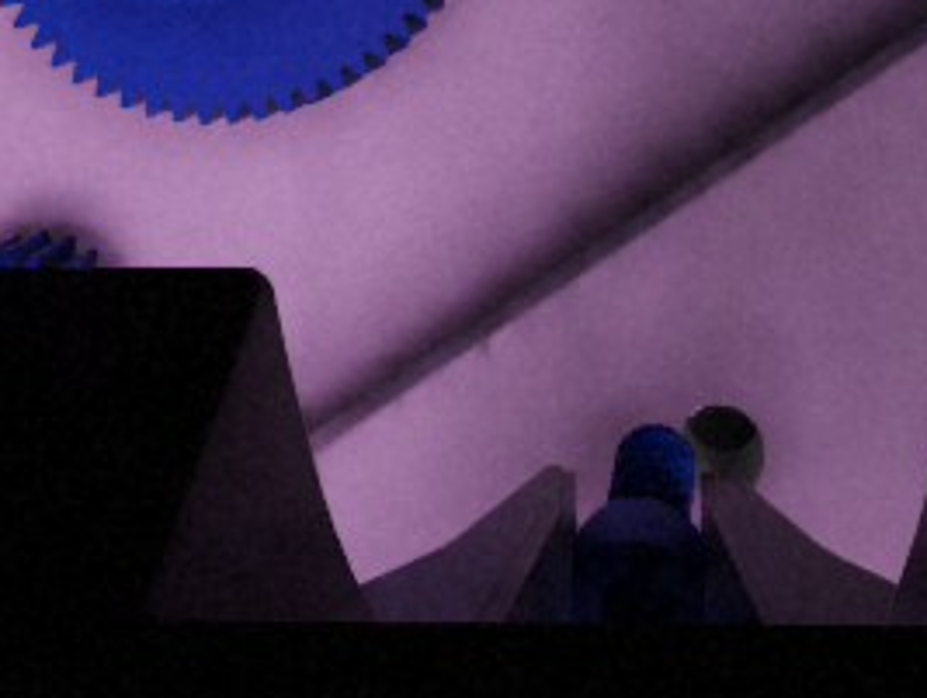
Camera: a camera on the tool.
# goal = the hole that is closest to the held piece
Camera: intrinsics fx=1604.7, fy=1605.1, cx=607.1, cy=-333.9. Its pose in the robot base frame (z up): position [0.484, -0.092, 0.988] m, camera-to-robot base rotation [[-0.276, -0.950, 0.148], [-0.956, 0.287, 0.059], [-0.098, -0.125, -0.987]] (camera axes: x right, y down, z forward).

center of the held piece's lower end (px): (655, 463)
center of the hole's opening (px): (720, 451)
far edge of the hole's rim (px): (714, 496)
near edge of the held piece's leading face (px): (661, 422)
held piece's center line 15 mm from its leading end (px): (643, 539)
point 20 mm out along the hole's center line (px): (713, 528)
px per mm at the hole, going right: 9.6
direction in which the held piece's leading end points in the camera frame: [0.10, 0.03, 0.99]
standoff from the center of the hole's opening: 7 mm
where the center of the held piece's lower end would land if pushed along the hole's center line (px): (659, 439)
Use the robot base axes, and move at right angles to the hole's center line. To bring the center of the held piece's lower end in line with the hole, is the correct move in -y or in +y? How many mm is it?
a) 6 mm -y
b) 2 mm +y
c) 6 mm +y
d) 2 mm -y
a
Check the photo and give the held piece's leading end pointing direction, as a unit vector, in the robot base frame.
[0.09, -0.03, -1.00]
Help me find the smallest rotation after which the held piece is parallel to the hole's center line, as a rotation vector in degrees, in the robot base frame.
[2, 5, 0]
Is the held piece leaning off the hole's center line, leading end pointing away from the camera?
no
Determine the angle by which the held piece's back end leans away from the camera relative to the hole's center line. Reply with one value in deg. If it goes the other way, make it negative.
6
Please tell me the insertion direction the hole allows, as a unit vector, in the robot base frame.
[0.00, 0.00, -1.00]
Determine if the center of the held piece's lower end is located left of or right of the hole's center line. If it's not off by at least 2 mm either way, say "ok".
left
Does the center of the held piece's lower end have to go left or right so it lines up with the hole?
right
